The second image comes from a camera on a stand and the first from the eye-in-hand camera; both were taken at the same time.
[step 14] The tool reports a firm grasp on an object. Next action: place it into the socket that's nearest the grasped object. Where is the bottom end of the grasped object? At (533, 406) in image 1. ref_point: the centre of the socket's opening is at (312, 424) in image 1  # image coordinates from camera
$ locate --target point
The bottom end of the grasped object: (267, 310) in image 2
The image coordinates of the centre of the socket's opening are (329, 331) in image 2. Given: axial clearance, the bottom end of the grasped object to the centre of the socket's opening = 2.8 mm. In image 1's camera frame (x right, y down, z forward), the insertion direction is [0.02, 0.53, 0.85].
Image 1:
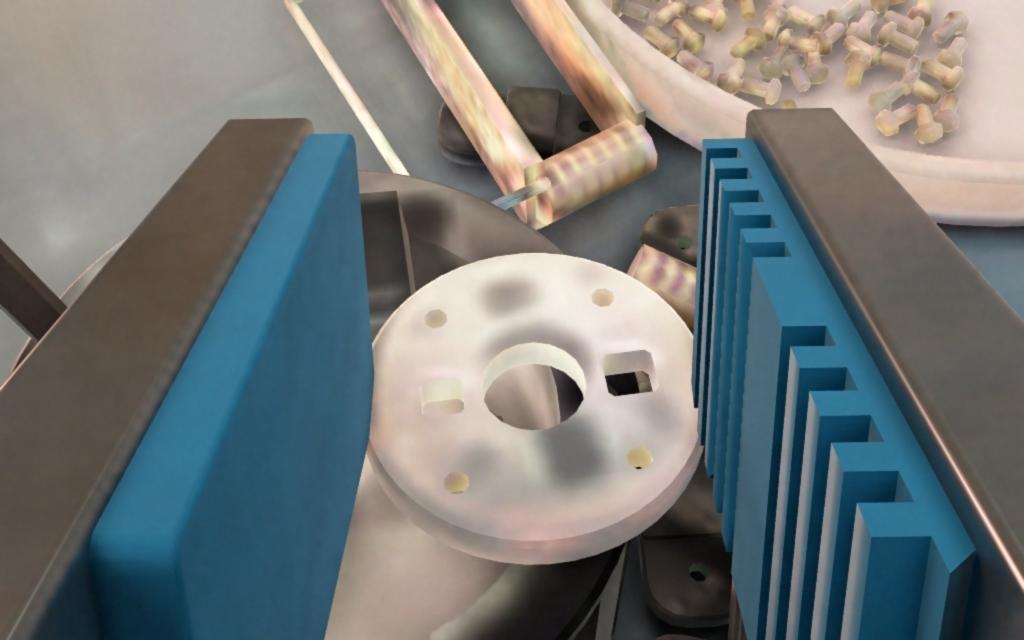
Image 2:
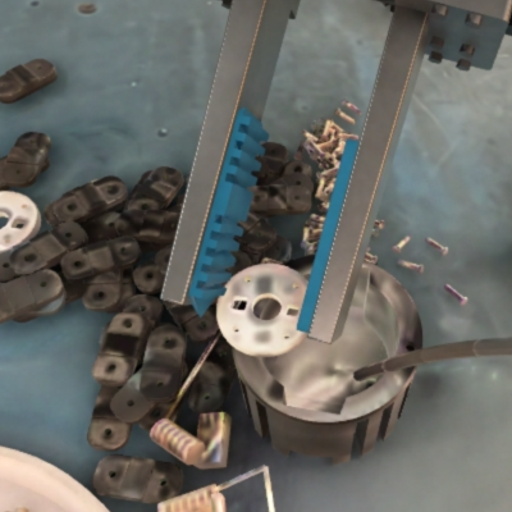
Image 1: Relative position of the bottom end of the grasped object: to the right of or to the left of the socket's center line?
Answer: Right
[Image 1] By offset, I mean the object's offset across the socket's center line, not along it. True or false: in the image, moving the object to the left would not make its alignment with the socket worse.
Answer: True
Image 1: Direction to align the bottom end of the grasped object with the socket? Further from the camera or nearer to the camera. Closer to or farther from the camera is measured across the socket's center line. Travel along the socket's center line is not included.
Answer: Further
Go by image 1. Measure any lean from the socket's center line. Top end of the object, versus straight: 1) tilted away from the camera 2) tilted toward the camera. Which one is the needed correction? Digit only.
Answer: 2
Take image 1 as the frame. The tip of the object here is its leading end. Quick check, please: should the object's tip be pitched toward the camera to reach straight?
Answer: No
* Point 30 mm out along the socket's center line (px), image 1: (229, 180)
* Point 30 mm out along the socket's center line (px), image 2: (331, 274)
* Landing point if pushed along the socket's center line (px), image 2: (268, 315)
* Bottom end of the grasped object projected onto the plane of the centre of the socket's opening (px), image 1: (533, 422)
